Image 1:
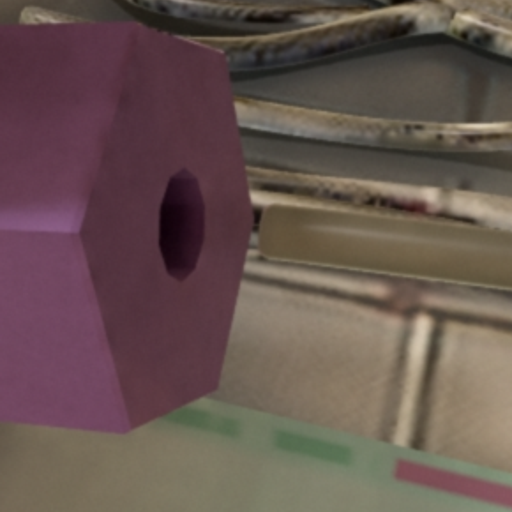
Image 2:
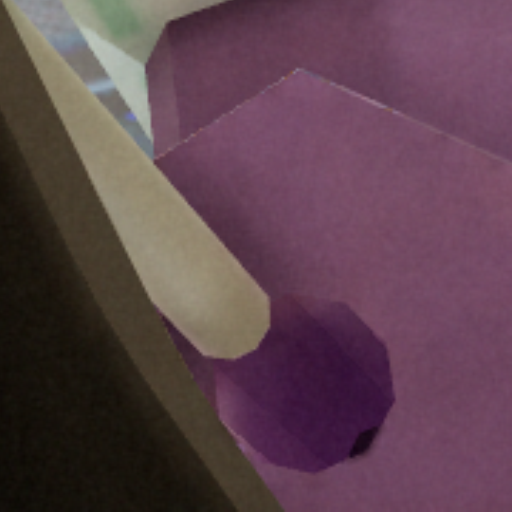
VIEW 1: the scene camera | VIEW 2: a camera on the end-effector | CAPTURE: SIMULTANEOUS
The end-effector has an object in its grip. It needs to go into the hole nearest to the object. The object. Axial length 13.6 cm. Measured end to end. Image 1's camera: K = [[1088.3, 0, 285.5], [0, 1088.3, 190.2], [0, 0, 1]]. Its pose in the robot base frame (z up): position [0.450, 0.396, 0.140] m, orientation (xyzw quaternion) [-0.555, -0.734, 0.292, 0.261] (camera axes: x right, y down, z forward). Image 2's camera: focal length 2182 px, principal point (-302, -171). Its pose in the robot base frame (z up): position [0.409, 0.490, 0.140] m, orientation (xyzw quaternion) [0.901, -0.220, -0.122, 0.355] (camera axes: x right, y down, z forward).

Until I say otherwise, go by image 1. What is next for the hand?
Tilt the object's tail end 5° up in the image and 11° towards the camera, pivoting on its leading end. Move the object 3 mm towards the camera. Then push it straight in.
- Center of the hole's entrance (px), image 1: (182, 224)
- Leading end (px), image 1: (262, 229)
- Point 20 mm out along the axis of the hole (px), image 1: (386, 232)
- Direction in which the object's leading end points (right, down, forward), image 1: [-0.98, -0.12, 0.13]
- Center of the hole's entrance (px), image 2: (301, 381)
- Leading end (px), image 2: (233, 323)
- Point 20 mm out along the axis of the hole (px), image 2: (199, 282)
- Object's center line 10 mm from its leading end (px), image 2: (162, 244)
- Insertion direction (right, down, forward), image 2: [0.48, 0.46, 0.75]
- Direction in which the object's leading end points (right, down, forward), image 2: [0.55, 0.58, 0.60]
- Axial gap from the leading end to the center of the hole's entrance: 7 mm
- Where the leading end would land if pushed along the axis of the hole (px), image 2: (268, 357)
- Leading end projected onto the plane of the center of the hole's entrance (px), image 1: (193, 227)
